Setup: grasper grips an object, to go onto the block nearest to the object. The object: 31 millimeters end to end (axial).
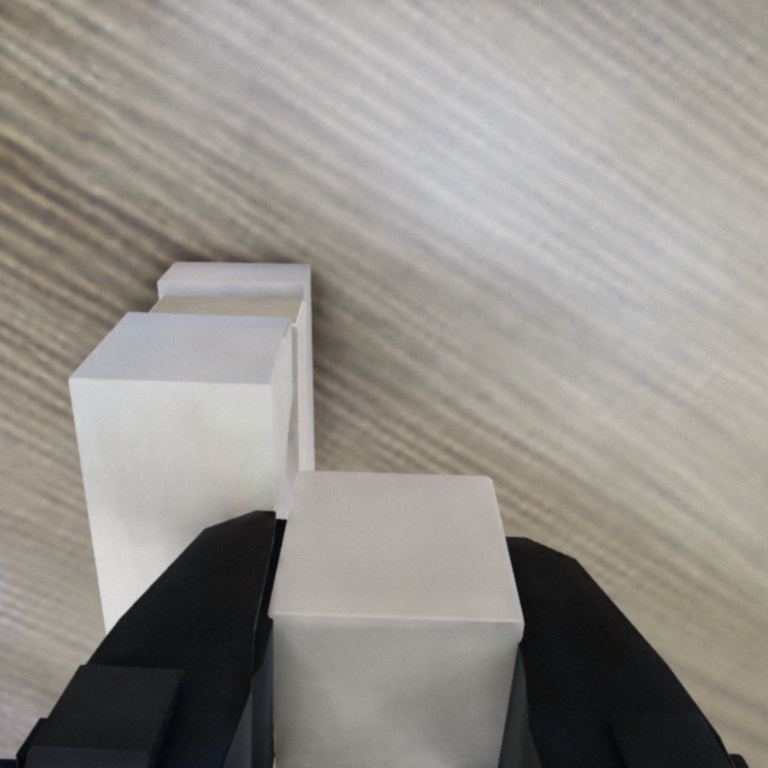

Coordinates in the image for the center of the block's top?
(184, 554)
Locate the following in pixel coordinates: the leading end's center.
(391, 549)
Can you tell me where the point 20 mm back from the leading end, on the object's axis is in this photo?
(391, 645)
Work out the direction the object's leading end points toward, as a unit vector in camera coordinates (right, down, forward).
[0.00, -0.43, 0.90]
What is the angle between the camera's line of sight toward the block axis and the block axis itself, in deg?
39.7°
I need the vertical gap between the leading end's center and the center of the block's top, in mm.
4.1 mm
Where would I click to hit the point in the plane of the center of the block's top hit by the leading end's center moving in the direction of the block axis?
(390, 534)
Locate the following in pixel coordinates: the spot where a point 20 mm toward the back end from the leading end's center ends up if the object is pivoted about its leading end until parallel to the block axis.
(393, 644)
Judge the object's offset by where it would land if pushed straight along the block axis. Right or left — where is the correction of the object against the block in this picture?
Left
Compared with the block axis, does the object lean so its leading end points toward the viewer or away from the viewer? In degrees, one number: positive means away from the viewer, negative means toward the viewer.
-0.8
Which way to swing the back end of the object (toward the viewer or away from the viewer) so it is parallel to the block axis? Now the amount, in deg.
Toward, 0.8°
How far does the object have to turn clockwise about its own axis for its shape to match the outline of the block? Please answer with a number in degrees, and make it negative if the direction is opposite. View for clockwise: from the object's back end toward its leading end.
0.3
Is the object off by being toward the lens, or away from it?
Toward the lens, 10.5 mm.
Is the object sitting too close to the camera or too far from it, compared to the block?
Too close
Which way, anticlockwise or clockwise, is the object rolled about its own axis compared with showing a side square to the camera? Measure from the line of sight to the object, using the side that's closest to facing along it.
Clockwise
